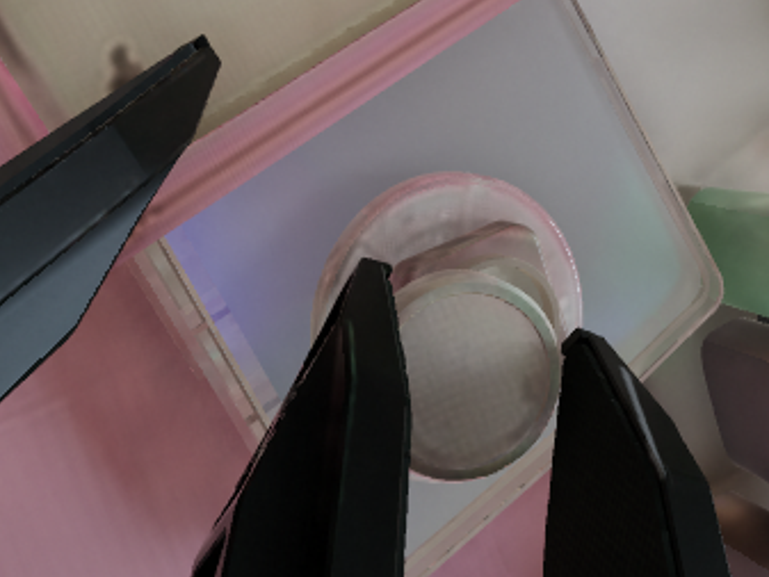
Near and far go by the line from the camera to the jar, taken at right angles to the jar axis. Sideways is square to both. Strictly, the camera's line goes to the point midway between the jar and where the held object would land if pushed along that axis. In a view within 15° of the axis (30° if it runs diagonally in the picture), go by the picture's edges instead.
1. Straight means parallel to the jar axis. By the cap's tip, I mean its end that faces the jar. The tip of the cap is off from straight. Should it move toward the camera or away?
toward
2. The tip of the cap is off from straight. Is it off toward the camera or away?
away
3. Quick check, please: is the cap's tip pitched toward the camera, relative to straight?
No
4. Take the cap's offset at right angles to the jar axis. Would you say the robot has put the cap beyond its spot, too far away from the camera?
No
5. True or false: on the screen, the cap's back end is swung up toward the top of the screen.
False
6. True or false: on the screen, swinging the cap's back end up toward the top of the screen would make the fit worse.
False
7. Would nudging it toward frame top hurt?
No
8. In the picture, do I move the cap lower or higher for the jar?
Move it higher in the picture.
